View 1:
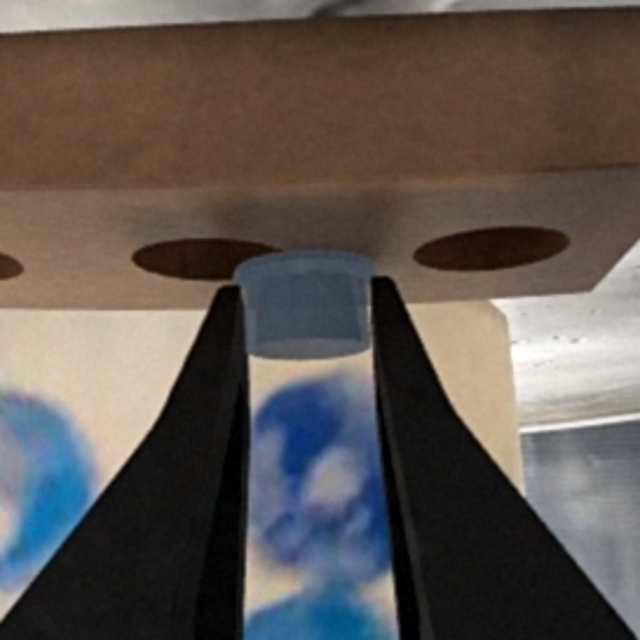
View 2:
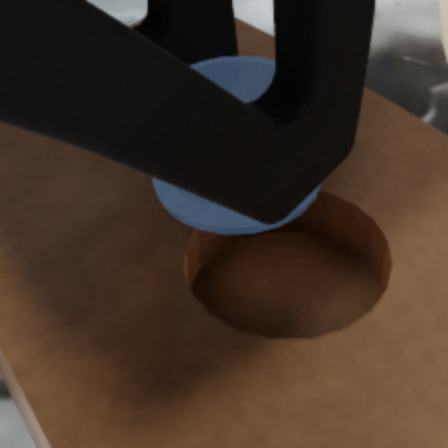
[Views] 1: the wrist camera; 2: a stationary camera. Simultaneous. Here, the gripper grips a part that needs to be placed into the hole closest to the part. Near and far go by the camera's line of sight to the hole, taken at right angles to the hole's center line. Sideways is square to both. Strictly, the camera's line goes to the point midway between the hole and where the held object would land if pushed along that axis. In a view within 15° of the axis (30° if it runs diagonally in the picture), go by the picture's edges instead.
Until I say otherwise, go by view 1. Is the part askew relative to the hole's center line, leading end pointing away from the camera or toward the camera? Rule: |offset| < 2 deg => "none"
none

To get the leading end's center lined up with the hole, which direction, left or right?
left

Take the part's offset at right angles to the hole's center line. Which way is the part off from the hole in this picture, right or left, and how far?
Right, 14.8 mm

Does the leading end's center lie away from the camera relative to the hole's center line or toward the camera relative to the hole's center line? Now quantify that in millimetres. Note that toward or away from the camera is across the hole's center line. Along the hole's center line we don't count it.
away, 1.9 mm

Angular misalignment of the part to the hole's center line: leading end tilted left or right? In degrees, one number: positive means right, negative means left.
-1.0

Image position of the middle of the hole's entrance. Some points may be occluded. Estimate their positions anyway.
(211, 261)

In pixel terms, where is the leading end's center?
(305, 269)

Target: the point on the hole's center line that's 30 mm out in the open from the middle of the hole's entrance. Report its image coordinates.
(209, 452)

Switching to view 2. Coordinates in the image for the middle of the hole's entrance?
(288, 255)

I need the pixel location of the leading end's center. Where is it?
(238, 178)

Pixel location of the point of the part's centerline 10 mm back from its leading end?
(234, 113)

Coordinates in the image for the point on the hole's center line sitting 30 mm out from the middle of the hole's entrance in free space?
(288, 17)

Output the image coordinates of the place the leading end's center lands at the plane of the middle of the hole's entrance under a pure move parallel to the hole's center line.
(238, 183)

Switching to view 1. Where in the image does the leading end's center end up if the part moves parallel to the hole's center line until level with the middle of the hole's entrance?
(305, 264)

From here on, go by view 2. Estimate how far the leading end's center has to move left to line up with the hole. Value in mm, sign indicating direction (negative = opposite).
-6.4
